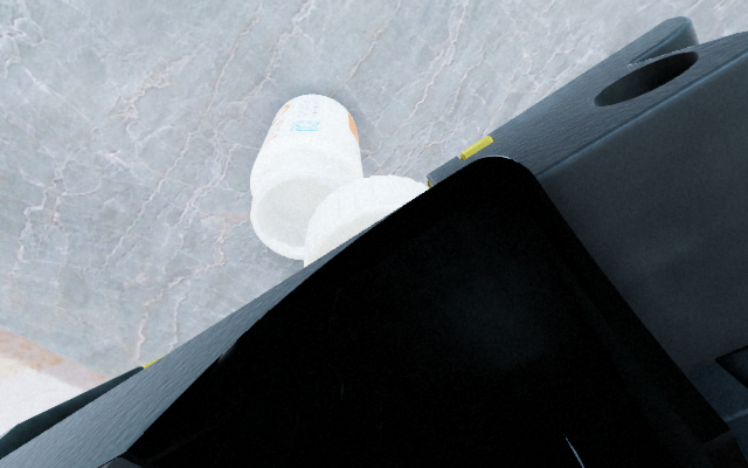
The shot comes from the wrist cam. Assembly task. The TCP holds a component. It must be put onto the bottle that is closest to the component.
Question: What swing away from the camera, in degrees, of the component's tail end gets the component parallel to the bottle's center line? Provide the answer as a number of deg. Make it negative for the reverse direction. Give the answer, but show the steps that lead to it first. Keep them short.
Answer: If it were straight, the component would be seen about 37° from end-on
It's seen about 38° from end-on
Its tail end leans 38 - 37 = 1° away from the camera, so its leading end points toward the camera
Final answer: -1
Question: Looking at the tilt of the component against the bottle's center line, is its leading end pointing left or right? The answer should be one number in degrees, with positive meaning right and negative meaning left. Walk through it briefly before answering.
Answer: Leading end at (380, 241)
10 mm back along its center line: (385, 264)
If it were straight, that would be at (384, 264)
The difference has a component of 0.4 px right
At about 3.8 px/mm, that's 0.4 / 3.8 = 0.1 mm
Its tail end leans asin(0.1 / 10) = 1° that way, so its leading end points left
Final answer: -1
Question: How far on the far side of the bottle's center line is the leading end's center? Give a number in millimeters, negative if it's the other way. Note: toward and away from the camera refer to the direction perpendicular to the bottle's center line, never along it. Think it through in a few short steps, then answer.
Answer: Leading end at (380, 241), bottle at (304, 220)
Gap along the axis ≈ 23.5 mm
Pushed straight on, it lands at (373, 199)
Its miss has a component of 20.1 px toward the camera
Scale that way ≈ 2.51 px/mm
Offset = 20.1 / 2.51 = 8.0 mm
Final answer: -8.0
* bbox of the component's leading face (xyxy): [306, 175, 452, 293]
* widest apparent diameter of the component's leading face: 148 px
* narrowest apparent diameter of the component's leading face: 117 px
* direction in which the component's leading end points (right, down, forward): [-0.10, -0.58, 0.81]
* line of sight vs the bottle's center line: 34°
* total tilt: 1°
